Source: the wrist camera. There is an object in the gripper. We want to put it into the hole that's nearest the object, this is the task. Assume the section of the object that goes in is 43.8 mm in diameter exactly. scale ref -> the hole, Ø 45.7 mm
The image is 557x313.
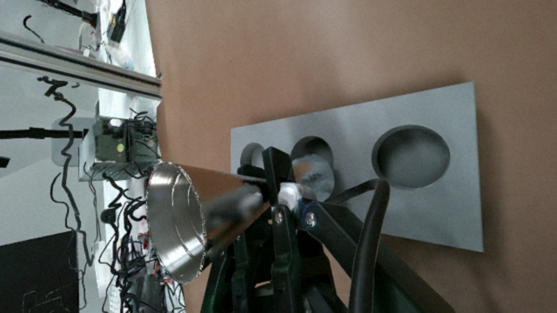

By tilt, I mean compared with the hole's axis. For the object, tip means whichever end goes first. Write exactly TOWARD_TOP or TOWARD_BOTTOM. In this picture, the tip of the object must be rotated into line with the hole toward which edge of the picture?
TOWARD_BOTTOM

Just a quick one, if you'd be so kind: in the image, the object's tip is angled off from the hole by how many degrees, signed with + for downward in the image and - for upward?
-4.5°

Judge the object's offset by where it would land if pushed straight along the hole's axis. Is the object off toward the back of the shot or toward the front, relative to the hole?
Toward the front

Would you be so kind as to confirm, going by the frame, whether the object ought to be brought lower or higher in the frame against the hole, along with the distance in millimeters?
Higher, 16.4 mm

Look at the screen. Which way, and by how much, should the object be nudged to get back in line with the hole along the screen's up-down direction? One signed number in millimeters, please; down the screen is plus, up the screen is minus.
-16.4 mm
